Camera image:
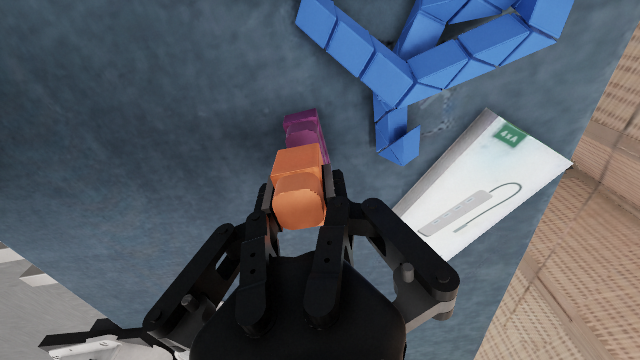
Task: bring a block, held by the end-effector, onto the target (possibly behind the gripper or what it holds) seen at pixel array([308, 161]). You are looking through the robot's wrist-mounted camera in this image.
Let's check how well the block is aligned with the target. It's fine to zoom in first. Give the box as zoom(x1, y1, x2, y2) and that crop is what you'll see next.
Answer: zoom(200, 90, 390, 280)
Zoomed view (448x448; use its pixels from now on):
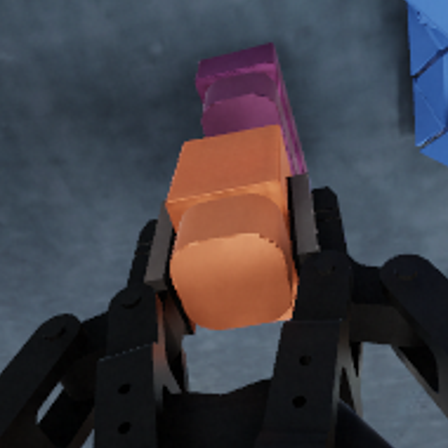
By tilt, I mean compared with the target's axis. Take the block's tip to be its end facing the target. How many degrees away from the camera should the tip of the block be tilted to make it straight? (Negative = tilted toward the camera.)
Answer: -5°
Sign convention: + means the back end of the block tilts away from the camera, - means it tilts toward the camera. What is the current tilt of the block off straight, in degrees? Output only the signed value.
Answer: -5
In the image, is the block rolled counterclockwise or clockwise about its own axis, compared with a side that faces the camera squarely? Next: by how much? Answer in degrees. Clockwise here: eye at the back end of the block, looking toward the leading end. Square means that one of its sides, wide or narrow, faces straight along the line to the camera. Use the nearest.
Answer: Counterclockwise, 16°
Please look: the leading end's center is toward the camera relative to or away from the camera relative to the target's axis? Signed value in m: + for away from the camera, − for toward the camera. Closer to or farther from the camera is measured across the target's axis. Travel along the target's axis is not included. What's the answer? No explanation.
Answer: -0.0003
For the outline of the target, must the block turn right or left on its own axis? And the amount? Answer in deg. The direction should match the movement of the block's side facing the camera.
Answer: Left, 2°
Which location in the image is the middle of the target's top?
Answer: (255, 168)
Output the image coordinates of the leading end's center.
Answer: (254, 216)
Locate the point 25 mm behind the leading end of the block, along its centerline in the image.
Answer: (252, 260)
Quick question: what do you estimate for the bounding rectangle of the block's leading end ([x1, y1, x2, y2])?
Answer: [182, 122, 317, 296]
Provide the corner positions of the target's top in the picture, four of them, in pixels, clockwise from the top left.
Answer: (193, 107), (273, 88), (310, 221), (241, 235)
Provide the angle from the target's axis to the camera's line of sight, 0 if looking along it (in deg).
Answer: 33°
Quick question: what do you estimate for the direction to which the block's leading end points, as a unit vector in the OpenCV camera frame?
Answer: [-0.01, -0.53, 0.85]
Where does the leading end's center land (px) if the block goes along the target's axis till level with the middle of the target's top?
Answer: (255, 167)
